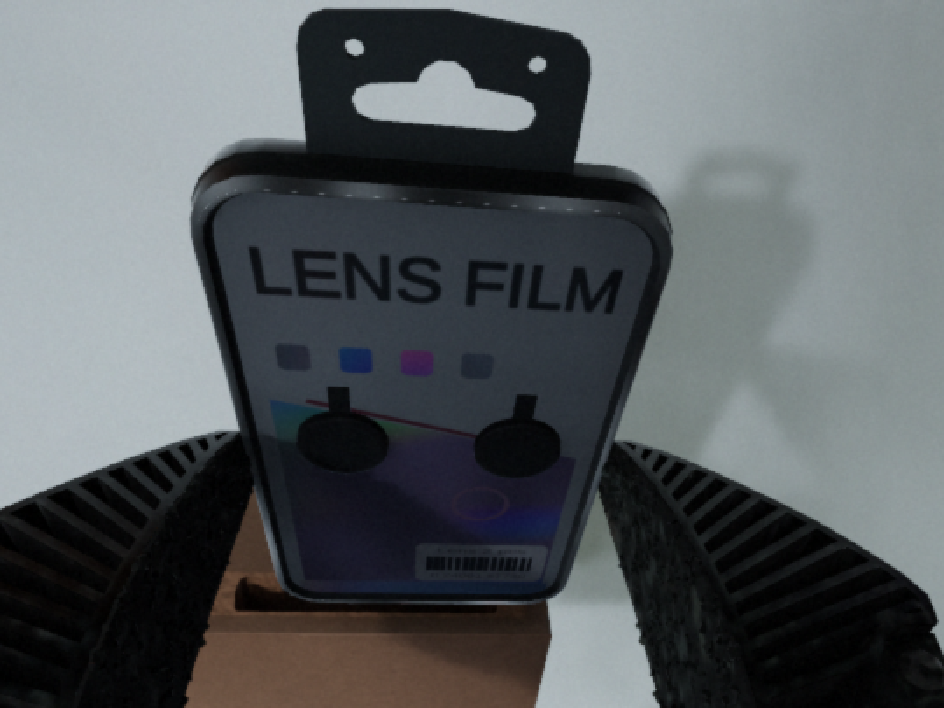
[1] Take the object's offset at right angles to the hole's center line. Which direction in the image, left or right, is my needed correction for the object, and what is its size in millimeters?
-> Left, 11 mm

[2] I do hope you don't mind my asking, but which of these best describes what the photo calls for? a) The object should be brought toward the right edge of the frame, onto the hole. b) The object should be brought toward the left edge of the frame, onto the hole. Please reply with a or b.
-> b

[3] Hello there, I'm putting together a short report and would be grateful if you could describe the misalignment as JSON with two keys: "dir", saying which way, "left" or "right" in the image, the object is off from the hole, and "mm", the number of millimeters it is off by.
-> {"dir": "right", "mm": 11}

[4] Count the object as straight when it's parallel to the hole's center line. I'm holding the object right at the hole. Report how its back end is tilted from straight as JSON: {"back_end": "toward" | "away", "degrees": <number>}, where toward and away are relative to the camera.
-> {"back_end": "toward", "degrees": 10}

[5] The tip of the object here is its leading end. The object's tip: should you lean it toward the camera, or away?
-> toward

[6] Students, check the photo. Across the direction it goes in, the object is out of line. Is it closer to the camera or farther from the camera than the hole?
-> Closer
